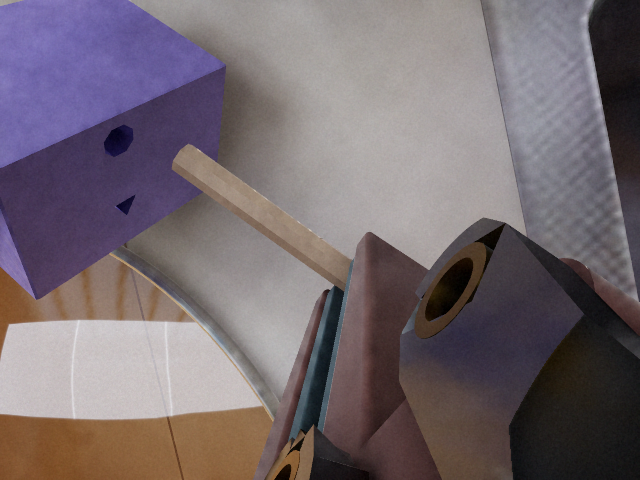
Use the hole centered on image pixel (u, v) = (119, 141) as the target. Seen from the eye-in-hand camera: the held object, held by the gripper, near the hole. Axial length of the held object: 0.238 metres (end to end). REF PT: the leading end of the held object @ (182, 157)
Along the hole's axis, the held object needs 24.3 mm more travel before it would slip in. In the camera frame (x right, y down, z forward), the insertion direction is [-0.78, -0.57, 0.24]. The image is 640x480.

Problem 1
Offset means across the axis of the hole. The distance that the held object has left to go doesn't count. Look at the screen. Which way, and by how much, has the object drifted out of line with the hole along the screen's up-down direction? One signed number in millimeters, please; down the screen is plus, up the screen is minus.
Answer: -5.6 mm

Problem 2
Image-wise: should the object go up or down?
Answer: Down

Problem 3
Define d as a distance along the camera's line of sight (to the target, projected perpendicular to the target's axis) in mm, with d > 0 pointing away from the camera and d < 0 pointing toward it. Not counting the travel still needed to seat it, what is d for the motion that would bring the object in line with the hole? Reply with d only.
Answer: 12.9

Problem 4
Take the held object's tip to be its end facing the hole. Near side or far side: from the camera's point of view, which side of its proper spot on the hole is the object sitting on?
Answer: Near side

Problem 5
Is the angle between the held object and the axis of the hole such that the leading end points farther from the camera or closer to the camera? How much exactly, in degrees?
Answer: 11° closer

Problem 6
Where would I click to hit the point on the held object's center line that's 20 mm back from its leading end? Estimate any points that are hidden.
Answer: (260, 213)

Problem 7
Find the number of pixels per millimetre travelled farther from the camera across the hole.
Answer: 2.8

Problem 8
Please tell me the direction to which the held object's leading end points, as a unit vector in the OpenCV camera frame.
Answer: [-0.81, -0.58, 0.04]

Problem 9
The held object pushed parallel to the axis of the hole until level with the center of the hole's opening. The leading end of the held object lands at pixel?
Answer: (102, 98)

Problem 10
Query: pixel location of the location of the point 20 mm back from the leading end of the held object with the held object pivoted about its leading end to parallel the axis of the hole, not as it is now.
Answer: (255, 211)
